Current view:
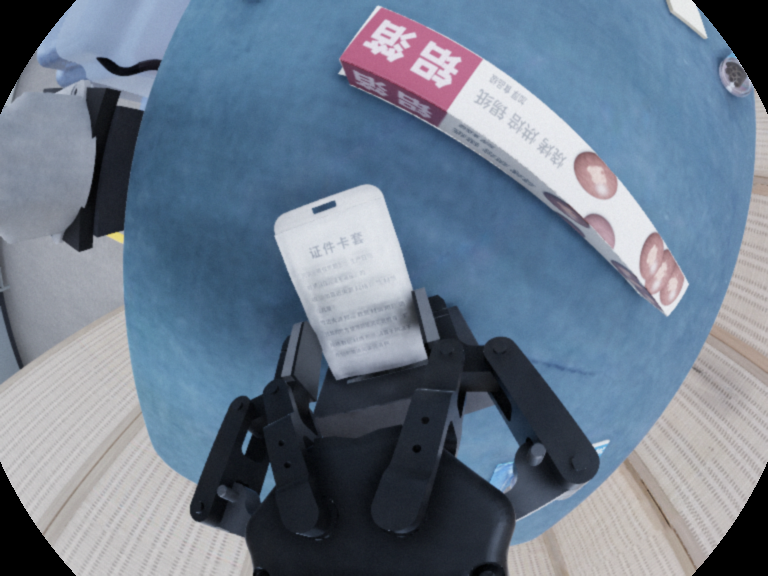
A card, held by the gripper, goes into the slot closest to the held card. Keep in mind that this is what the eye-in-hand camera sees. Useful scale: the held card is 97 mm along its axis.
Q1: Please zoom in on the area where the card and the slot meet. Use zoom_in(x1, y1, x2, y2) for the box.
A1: zoom_in(270, 190, 530, 450)
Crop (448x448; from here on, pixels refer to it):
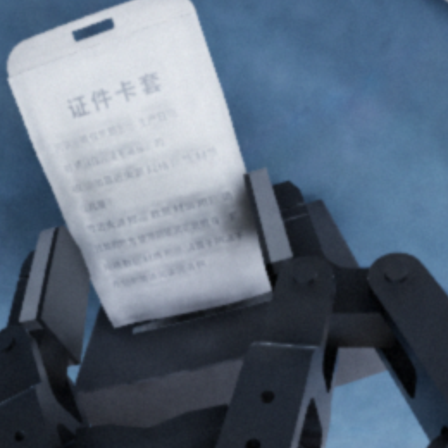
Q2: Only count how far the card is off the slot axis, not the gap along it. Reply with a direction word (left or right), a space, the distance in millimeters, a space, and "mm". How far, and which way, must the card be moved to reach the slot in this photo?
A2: right 10.3 mm
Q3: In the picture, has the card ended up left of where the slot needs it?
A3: Yes
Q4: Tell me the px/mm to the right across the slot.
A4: 3.1
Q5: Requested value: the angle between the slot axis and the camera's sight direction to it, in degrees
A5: 57
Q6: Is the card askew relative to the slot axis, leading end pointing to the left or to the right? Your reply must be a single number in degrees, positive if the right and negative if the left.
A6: -1
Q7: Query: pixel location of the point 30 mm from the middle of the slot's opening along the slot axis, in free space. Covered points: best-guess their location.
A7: (197, 228)
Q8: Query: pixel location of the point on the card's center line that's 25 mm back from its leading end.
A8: (169, 245)
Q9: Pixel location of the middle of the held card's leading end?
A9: (194, 310)
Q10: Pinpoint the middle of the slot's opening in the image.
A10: (226, 306)
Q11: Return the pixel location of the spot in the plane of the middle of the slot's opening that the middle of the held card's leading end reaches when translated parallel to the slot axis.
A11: (197, 317)
